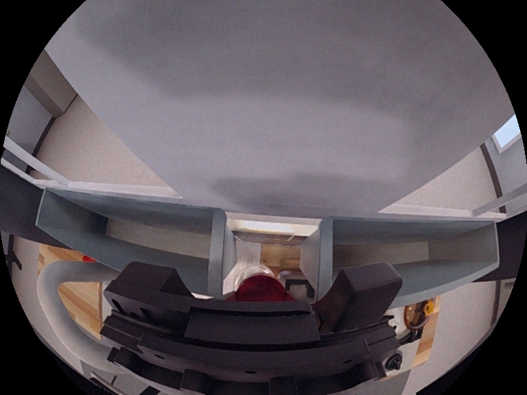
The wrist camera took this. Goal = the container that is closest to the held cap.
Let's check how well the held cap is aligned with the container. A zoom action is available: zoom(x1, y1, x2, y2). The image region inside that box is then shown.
zoom(220, 250, 320, 350)
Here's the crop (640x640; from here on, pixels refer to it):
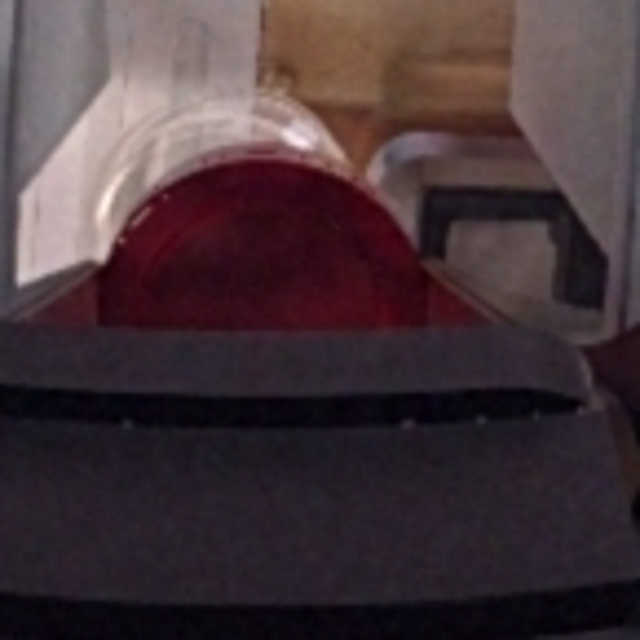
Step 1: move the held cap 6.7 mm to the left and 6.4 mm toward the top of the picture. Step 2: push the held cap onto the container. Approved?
Not yet. Swing the held cap's rear end 3 deg toward the top of the picture, pivoting on its leading end. Then make that move, and push it straight on.
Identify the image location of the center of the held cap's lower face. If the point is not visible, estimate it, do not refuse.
(263, 290)
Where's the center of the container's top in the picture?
(217, 243)
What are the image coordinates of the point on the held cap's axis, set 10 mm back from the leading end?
(262, 307)
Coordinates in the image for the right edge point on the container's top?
(345, 243)
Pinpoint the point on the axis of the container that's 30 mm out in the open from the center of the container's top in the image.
(202, 278)
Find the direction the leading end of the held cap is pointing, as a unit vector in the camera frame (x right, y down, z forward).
[0.00, 0.29, 0.96]
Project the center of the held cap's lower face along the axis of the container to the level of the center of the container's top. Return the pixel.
(263, 285)
